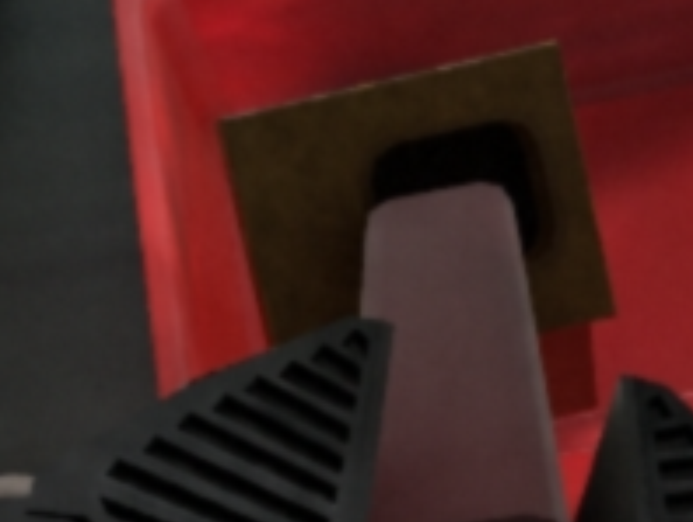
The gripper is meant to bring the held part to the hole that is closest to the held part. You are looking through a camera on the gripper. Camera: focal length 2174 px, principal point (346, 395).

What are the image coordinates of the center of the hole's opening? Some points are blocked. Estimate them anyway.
(463, 203)
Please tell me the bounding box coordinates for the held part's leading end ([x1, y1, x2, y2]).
[367, 182, 522, 313]
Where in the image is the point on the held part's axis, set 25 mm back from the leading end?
(448, 305)
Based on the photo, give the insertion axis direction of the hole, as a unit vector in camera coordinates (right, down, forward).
[-0.11, -0.10, 0.99]
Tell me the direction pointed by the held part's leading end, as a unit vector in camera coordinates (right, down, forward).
[0.03, -0.34, 0.94]
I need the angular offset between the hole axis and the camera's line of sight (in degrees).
9
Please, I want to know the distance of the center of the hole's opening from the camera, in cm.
29.5 cm
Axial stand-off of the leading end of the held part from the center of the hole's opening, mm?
Hard to tell when looking along the axis: probably 0 to 13 mm. A look from the side would settle it.
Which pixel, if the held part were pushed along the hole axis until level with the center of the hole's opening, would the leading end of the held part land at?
(440, 247)
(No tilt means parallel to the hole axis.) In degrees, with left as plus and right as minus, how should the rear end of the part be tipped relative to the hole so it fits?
-7°
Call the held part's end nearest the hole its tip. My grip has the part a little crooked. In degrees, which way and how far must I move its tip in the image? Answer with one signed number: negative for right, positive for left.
7°
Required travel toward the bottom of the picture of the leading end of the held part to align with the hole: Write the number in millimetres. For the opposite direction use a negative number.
-6
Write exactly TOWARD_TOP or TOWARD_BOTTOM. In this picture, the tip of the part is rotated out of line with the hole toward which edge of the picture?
TOWARD_TOP
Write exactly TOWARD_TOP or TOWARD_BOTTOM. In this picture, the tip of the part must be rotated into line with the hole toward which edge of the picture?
TOWARD_BOTTOM
